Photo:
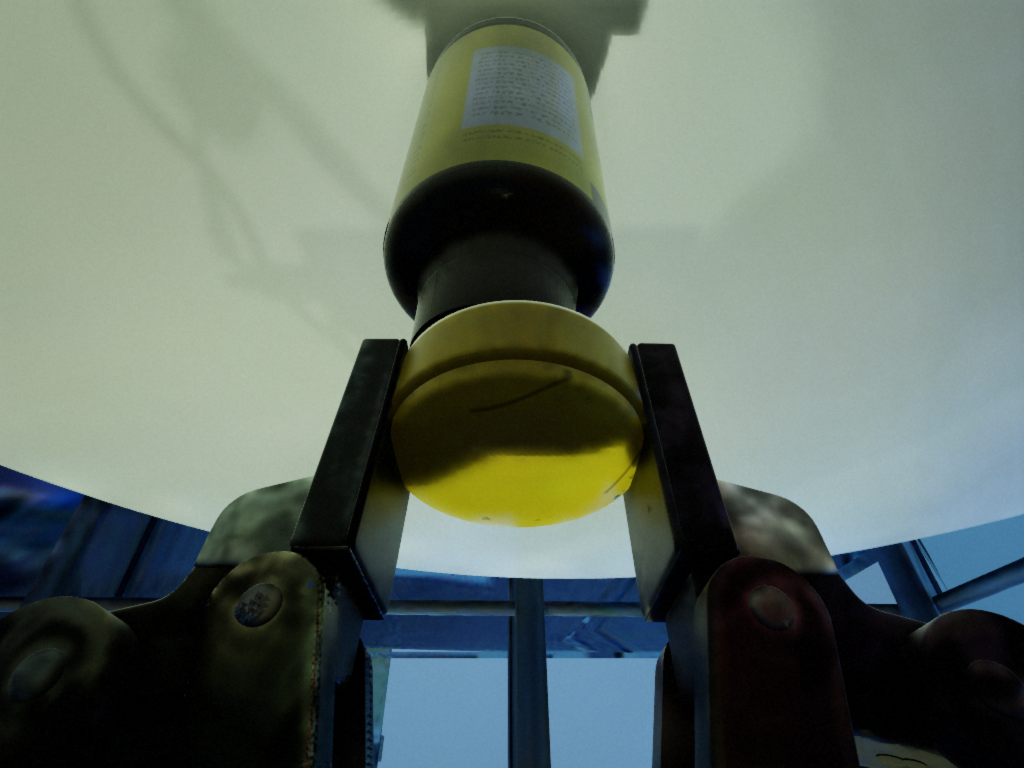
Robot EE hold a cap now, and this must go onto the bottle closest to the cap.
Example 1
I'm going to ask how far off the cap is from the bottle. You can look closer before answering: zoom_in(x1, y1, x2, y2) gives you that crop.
zoom_in(300, 130, 720, 550)
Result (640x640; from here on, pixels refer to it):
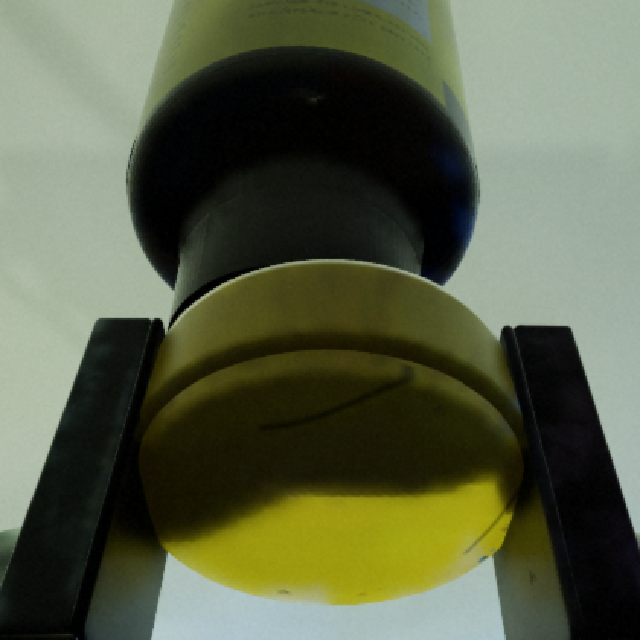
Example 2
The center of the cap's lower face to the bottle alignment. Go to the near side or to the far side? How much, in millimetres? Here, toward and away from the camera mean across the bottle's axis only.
2.6 mm to the far side
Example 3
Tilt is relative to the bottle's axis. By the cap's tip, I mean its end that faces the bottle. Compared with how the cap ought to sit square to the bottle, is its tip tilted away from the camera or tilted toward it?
Away from the camera
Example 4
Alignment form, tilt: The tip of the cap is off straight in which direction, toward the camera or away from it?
The tip is off straight by 7° away from the camera.
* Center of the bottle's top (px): (296, 359)
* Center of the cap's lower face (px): (330, 403)
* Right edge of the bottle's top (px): (426, 362)
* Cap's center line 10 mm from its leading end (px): (329, 474)
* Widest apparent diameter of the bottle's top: 261 px
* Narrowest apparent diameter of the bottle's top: 169 px
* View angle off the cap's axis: 47 deg
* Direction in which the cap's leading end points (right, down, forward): [0.02, -0.71, 0.70]
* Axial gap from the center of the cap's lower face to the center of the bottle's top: 8.6 mm
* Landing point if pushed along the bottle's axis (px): (331, 346)
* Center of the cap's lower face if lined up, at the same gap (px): (293, 416)
